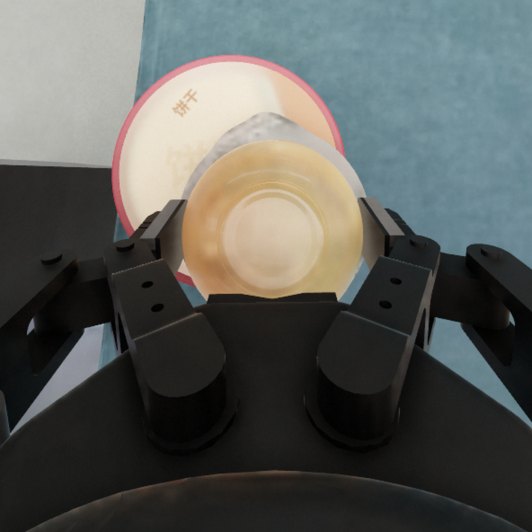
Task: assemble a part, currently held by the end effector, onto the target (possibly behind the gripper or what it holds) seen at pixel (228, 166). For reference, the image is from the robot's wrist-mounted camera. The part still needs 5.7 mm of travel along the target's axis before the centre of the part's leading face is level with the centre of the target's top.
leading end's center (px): (272, 210)
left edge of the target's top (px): (110, 166)
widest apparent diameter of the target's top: 239 px
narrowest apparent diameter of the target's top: 232 px
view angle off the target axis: 8.0°
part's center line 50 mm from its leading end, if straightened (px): (270, 227)
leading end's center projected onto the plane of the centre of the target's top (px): (272, 209)
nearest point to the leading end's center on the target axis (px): (227, 166)
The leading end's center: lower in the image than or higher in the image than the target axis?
lower
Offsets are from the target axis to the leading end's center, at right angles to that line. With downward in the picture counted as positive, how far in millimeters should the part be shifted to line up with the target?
-21.1 mm
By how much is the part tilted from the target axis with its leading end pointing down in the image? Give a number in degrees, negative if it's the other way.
2.4
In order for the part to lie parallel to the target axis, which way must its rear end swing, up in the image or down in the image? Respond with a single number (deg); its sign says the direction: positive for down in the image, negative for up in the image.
2.4
